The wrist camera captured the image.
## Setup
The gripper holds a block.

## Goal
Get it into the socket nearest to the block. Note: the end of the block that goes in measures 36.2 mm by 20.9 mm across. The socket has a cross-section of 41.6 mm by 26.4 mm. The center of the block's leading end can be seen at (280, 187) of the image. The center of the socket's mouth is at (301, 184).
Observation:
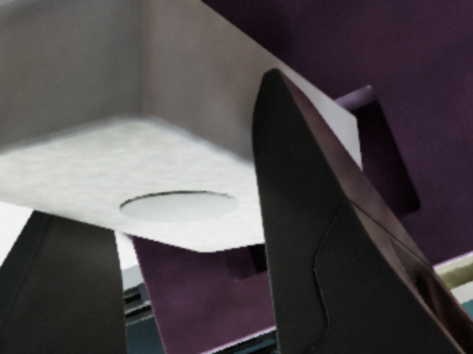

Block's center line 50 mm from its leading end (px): (123, 114)
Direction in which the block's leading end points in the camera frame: [0.45, 0.32, 0.83]
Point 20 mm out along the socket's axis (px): (266, 178)
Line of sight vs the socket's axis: 18 degrees
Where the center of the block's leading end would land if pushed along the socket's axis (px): (288, 188)
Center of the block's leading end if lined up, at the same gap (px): (294, 183)

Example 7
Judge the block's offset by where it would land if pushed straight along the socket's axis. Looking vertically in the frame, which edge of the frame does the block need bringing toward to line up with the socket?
The top edge

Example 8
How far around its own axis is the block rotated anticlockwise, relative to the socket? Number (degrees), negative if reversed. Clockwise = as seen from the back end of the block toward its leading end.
-12

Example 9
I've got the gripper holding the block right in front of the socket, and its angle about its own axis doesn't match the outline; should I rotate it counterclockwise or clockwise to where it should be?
Rotate it 12° counterclockwise.

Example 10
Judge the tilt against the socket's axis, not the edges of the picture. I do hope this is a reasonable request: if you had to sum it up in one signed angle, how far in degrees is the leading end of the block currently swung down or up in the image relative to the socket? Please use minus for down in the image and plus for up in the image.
-8°

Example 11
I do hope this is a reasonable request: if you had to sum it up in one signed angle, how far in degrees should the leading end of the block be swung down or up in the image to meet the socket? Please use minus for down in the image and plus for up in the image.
+8°

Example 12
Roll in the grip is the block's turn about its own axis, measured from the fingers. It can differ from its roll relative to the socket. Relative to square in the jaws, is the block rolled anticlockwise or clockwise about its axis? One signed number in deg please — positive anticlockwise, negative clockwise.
-13

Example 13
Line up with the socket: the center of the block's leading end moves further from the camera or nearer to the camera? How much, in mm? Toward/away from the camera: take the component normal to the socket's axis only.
Nearer, 2.7 mm

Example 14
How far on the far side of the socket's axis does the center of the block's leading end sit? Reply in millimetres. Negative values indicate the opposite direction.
+2.7

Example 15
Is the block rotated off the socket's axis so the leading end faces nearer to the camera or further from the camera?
Nearer

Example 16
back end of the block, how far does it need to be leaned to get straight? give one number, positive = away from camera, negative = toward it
-9°
